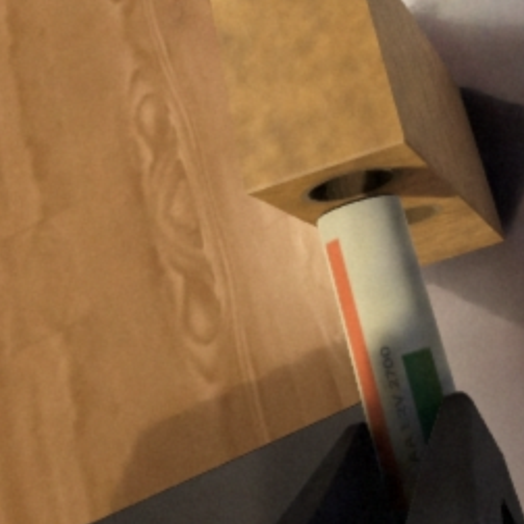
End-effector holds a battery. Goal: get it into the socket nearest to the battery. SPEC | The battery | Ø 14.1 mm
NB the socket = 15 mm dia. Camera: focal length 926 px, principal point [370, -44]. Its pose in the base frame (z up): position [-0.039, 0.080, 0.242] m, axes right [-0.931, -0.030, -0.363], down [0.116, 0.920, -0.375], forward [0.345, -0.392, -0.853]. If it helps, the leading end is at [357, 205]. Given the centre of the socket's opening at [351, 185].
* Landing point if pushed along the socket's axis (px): [351, 179]
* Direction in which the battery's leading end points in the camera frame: [-0.27, -0.86, 0.43]
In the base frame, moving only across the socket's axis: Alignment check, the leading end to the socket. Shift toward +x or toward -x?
+x
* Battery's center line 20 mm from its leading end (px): [391, 331]
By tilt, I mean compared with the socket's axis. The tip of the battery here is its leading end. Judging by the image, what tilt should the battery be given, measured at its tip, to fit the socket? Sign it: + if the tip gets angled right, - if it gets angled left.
2°
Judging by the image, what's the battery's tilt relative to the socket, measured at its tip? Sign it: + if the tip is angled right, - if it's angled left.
-2°
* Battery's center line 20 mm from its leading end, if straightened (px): [387, 331]
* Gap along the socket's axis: 4 mm
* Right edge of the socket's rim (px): [394, 174]
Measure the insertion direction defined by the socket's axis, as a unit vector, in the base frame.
[0.29, -0.96, 0.00]
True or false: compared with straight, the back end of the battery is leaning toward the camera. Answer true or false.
false
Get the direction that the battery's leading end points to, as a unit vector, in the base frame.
[0.30, -0.95, 0.06]
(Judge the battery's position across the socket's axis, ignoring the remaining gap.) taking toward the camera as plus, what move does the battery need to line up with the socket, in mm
-4 mm
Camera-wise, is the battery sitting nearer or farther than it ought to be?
nearer
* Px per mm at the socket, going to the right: 5.9
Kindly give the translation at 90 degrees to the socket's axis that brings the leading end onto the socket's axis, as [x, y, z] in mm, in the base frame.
[1.4, 0.4, -3.4]
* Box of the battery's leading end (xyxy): [316, 190, 398, 220]
